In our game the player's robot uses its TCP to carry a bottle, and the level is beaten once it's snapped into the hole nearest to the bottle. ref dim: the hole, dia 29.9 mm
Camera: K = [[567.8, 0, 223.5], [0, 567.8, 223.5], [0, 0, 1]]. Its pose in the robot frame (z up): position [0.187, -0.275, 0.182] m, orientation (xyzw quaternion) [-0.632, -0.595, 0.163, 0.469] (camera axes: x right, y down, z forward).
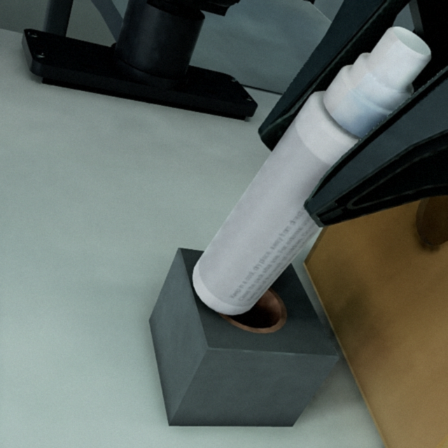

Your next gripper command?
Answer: Tilt the bottle's top 8° to the left and 11° further from the camera, pivoting on its bottom. Shift the bottle 11.0 mm to the right and 6.2 mm further from the camera. Then push it straight in.
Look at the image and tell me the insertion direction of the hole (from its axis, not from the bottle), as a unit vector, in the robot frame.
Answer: [0.00, 0.00, -1.00]
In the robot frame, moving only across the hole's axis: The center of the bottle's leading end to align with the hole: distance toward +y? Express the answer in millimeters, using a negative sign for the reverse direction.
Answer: +12.6
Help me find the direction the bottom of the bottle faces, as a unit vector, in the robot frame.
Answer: [-0.24, -0.02, -0.97]
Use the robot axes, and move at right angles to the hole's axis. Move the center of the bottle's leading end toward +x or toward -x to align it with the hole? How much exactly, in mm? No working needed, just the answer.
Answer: +x, 0.7 mm
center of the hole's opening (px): [247, 300]
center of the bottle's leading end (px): [222, 287]
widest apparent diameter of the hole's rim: 75 px
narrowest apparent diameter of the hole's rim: 45 px
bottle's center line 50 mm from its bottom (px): [285, 205]
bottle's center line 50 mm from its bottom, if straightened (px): [273, 181]
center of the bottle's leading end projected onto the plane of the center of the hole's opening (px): [218, 296]
